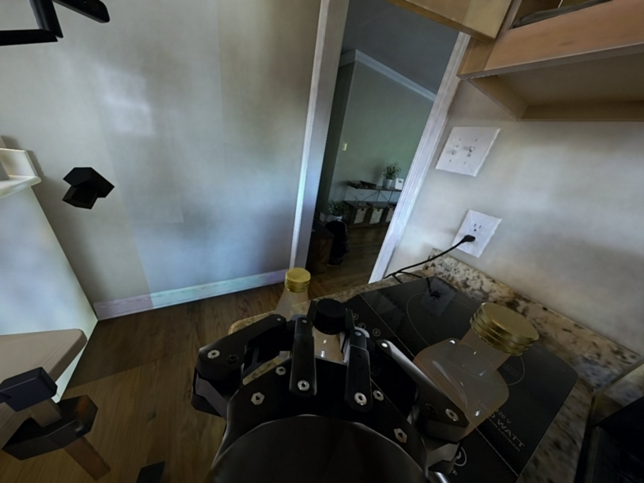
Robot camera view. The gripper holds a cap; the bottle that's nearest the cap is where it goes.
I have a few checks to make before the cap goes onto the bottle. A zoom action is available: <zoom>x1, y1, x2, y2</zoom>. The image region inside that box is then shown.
<zoom>270, 260, 370, 360</zoom>
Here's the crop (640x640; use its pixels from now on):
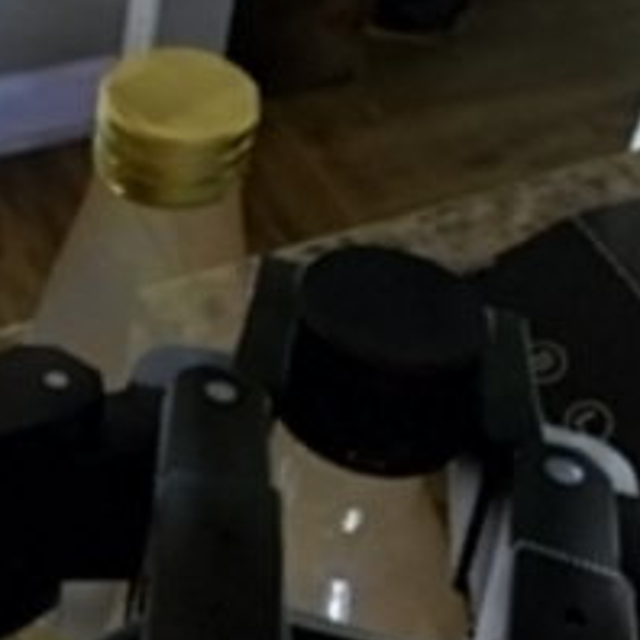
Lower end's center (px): x=368, y=404
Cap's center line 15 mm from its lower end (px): x=390, y=318
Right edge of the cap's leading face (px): x=467, y=435
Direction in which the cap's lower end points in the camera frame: [-0.20, 0.95, 0.25]
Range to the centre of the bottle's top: 20.1 cm
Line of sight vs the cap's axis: 53 deg
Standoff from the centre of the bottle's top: 4.6 mm
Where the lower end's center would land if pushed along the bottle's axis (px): x=362, y=426
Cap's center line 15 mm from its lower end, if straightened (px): x=388, y=332
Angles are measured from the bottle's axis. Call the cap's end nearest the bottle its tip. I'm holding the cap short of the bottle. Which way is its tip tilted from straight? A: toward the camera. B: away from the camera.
A
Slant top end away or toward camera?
toward
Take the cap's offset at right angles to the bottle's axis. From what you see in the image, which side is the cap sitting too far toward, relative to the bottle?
The right
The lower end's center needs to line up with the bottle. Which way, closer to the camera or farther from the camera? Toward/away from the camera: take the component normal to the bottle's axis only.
Farther
